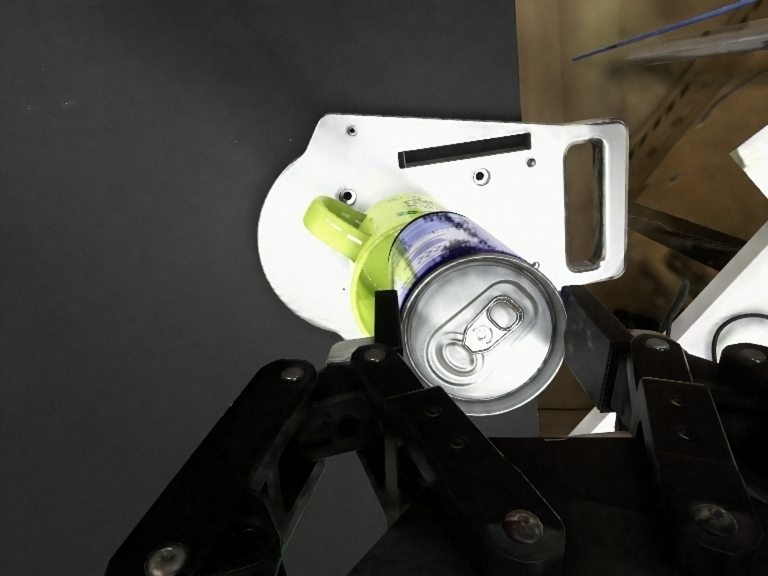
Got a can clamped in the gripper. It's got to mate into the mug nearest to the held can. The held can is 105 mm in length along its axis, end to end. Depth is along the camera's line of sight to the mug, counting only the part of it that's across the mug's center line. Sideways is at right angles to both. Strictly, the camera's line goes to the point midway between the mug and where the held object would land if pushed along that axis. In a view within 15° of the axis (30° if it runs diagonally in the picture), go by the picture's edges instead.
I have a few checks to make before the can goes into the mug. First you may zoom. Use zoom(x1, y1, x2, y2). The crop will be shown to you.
zoom(190, 0, 630, 440)
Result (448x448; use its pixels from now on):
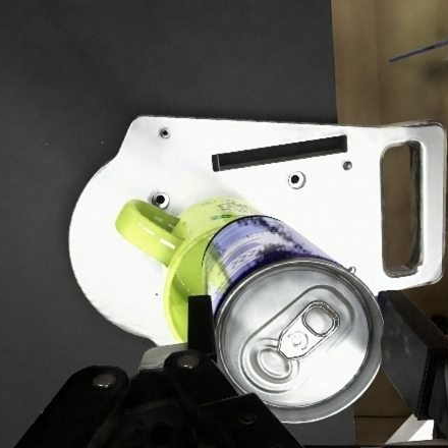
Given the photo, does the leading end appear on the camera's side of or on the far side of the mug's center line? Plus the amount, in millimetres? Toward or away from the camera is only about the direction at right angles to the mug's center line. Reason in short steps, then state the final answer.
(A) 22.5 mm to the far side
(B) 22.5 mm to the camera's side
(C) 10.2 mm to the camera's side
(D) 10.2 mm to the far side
Leading end at x=255, y=268, mug at x=242, y=300
Gap along the axis ≈ 27.5 mm
Pushed straight in, it lands at x=245, y=253
Its miss has a component of 39.4 px towards the camera
Scale that way ≈ 1.75 px/mm
Offset = 39.4 / 1.75 = 22.5 mm
Final answer: B
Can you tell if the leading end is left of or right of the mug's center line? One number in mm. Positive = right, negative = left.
13.5
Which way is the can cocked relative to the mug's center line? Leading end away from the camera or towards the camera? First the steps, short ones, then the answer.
If it were straight, the can would be seen about 20° from end-on
It's seen about 14° from end-on
Its rear end leans 20 - 14 = 6° towards the camera, so its leading end points away from the camera
Final answer: away
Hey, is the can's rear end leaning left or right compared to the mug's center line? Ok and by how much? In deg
1 degree left
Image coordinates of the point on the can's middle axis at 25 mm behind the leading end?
x=262, y=281
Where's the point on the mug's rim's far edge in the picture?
x=273, y=358
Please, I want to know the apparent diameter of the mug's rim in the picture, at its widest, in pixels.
147
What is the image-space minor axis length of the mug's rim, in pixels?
136
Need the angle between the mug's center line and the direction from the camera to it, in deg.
22
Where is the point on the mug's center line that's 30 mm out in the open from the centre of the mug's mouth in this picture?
x=251, y=321
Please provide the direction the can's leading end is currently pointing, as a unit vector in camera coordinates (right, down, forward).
[-0.02, -0.26, 0.97]
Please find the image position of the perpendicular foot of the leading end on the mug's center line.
x=250, y=319
